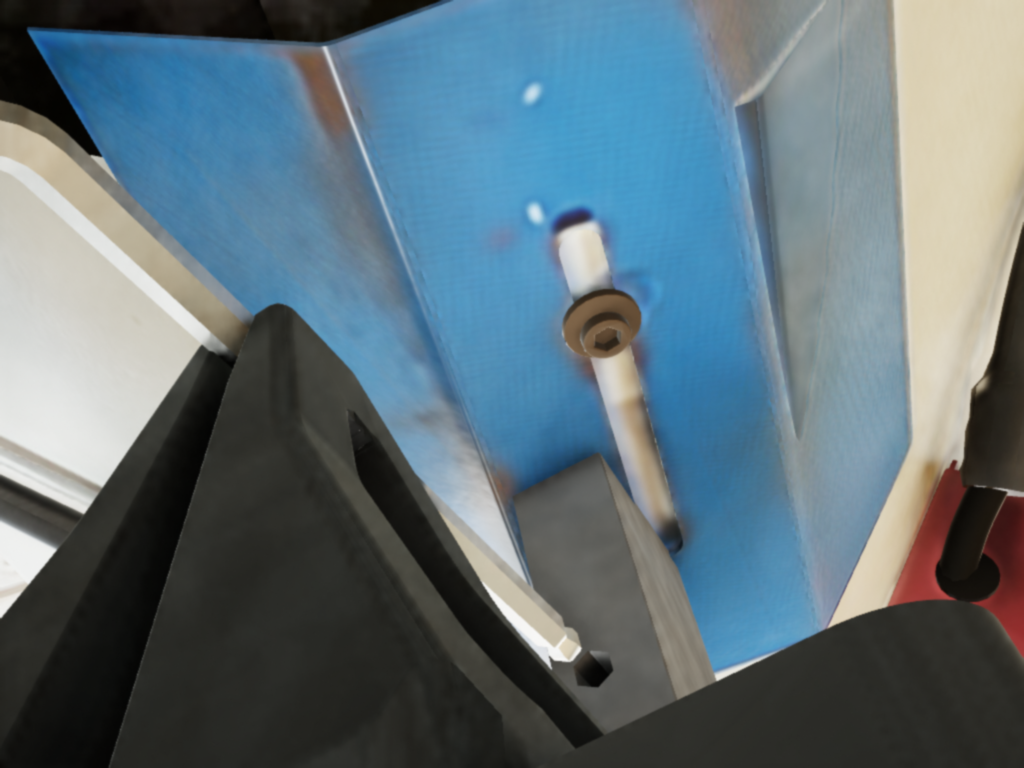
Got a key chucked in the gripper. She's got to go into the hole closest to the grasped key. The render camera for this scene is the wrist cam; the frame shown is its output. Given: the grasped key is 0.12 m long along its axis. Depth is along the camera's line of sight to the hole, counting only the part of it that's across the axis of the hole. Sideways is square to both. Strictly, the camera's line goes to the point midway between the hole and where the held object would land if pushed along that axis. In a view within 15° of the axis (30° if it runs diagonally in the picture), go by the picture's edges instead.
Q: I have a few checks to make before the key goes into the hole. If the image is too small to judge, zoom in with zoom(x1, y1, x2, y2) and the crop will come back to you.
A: zoom(450, 498, 720, 768)
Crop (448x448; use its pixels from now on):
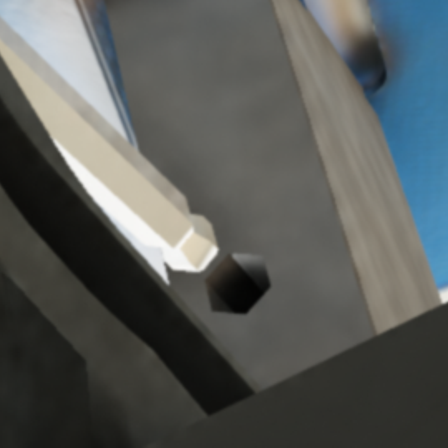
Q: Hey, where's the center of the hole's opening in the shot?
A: (237, 283)
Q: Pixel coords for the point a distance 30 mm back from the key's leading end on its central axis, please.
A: (51, 115)
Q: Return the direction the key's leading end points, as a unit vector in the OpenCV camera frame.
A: [0.44, 0.54, 0.72]
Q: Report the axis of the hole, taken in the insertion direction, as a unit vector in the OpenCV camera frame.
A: [0.44, 0.60, 0.67]
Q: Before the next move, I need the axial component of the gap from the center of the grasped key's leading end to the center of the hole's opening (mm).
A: 14.4 mm
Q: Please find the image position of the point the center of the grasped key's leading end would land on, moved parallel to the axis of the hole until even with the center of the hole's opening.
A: (257, 318)
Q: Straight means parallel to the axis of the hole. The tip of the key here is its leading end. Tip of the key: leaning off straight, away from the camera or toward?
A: Away
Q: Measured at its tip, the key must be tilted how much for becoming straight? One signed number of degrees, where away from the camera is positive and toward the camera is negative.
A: -4°
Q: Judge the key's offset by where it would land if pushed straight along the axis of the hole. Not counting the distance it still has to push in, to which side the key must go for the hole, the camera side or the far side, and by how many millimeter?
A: To the far side, 4.6 mm.
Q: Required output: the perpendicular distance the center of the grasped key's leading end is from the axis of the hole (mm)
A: 4.6 mm
